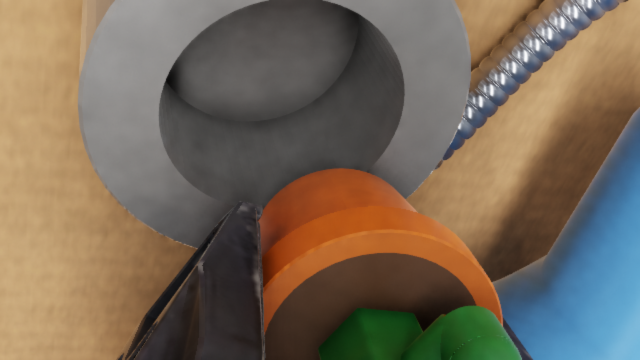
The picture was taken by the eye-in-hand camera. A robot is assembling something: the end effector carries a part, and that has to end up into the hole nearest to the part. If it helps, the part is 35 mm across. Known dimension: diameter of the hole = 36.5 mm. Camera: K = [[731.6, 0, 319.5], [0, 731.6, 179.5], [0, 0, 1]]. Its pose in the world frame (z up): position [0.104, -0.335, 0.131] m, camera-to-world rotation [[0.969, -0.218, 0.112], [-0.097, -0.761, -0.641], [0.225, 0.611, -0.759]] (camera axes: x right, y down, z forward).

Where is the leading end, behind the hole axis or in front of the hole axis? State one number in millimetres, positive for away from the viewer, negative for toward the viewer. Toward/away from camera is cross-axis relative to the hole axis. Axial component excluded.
+24.5
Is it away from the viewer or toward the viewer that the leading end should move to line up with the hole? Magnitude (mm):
Toward, 24.5 mm
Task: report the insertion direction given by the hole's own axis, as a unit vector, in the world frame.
[0.00, 0.00, -1.00]
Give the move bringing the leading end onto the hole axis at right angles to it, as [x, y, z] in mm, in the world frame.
[-4.2, 24.1, 0.0]
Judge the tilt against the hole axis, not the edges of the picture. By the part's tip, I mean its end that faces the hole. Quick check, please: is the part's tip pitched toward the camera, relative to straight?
No
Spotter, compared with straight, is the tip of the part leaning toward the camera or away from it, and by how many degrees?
Away from the camera, 15°
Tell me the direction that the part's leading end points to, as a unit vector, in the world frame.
[0.04, -0.26, -0.96]
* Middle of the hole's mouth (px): (285, 114)
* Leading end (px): (334, 243)
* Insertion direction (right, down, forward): [-0.23, -0.61, 0.76]
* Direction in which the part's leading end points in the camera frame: [-0.16, -0.40, 0.90]
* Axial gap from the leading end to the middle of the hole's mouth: 4.3 mm
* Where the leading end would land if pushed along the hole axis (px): (328, 226)
